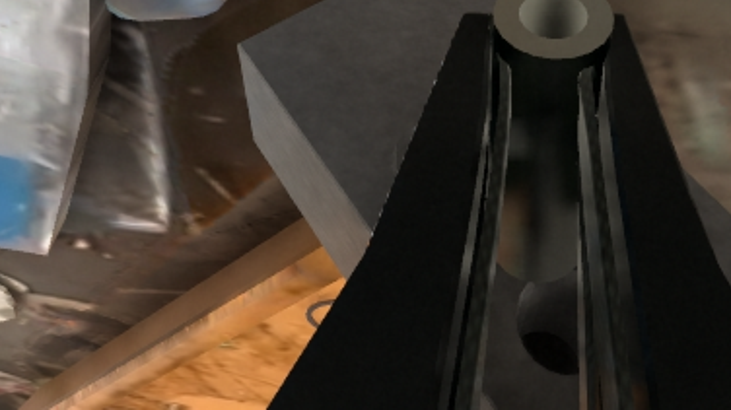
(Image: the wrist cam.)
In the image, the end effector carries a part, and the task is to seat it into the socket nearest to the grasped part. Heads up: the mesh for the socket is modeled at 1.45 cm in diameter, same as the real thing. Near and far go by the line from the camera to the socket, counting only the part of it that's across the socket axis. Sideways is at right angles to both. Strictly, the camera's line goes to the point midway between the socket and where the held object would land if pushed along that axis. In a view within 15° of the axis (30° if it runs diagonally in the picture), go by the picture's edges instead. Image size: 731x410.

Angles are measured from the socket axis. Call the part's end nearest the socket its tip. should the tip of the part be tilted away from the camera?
yes

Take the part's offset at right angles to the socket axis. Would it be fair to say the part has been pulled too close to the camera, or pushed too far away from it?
pushed

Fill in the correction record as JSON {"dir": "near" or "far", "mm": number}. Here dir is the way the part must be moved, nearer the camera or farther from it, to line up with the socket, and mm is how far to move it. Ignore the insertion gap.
{"dir": "near", "mm": 3}

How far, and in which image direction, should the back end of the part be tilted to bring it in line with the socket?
7° to the right

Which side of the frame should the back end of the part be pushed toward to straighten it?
Right

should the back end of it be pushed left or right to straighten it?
right

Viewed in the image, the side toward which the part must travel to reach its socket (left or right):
Right
